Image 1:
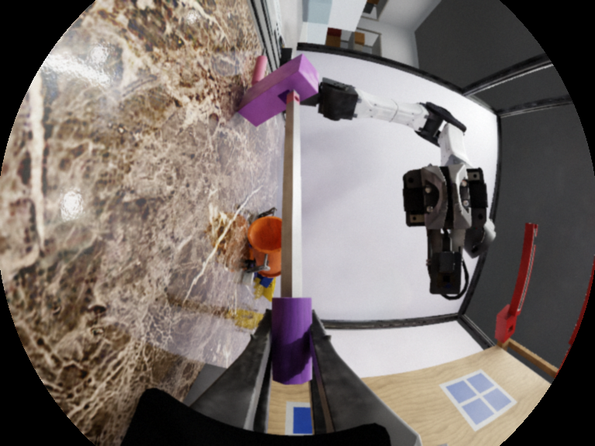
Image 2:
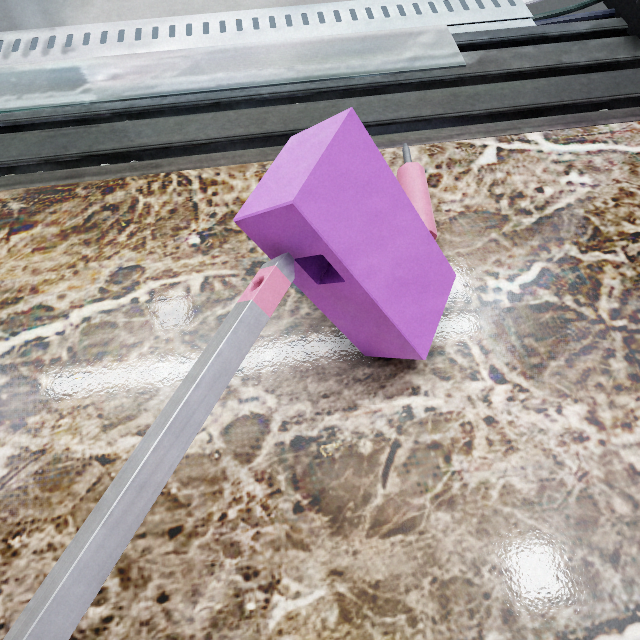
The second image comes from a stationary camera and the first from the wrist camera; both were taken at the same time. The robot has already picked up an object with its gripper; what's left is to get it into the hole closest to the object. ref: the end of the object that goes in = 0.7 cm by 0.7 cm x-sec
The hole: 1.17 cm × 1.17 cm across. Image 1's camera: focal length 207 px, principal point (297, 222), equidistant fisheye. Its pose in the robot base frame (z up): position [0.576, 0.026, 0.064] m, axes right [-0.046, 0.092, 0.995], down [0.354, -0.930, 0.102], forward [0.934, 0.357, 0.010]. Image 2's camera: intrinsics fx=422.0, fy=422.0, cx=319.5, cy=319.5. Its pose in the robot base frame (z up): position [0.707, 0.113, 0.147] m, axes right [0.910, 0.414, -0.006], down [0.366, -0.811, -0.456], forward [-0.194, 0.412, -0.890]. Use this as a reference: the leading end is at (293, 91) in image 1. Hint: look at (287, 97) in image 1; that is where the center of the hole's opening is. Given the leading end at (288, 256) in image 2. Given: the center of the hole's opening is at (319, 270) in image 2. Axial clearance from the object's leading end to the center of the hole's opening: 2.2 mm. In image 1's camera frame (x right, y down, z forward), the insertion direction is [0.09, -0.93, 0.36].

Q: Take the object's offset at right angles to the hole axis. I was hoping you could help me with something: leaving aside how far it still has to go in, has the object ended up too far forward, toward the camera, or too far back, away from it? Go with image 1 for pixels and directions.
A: forward

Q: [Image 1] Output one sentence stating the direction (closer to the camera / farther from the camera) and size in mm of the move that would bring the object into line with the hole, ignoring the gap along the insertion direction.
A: Move it 8.9 mm farther from the camera.

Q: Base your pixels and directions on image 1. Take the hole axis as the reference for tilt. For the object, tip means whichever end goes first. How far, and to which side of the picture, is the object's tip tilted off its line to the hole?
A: 5° to the left

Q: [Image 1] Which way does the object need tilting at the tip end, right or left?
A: Right
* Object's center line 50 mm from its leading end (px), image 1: (292, 132)
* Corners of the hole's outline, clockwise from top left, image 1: (277, 95), (288, 89), (296, 98), (285, 104)
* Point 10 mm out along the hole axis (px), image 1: (285, 103)
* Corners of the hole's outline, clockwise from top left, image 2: (293, 258), (322, 254), (346, 281), (317, 284)
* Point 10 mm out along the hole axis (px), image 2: (304, 298)
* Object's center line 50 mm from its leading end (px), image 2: (184, 414)
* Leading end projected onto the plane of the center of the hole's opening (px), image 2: (292, 250)
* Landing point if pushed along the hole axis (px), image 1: (293, 89)

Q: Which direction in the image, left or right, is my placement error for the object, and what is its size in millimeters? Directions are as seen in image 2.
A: Left, 9.4 mm

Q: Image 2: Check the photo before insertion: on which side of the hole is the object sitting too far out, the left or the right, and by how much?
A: The left, 9.4 mm
